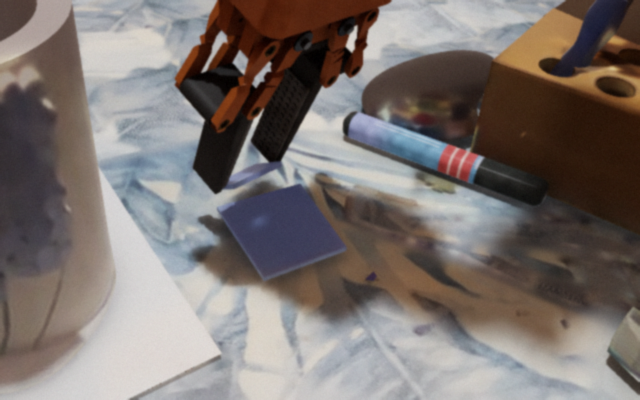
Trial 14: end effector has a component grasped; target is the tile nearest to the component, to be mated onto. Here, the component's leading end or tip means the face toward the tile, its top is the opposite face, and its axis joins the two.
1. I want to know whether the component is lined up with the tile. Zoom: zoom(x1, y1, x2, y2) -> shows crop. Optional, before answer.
zoom(100, 20, 390, 310)
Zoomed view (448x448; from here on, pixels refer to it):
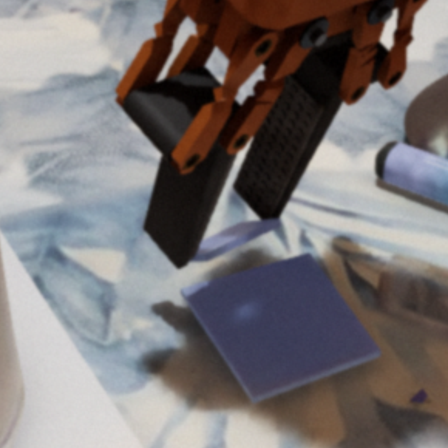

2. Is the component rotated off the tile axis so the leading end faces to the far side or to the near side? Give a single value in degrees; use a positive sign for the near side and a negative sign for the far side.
26

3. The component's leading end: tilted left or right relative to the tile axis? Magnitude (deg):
17° right

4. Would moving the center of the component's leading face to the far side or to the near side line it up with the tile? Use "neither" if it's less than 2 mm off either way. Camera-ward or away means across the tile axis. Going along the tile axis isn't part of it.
Near side

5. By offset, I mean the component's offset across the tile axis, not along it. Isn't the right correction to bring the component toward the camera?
Yes
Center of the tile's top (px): x=281, y=318
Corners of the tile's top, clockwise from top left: x=180, y=288, x=306, y=249, x=387, y=349, x=251, y=398
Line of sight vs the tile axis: 47°
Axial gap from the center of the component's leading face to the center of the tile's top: 0.0251 m
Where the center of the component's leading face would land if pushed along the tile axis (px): x=229, y=294
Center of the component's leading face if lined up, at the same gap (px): x=282, y=267
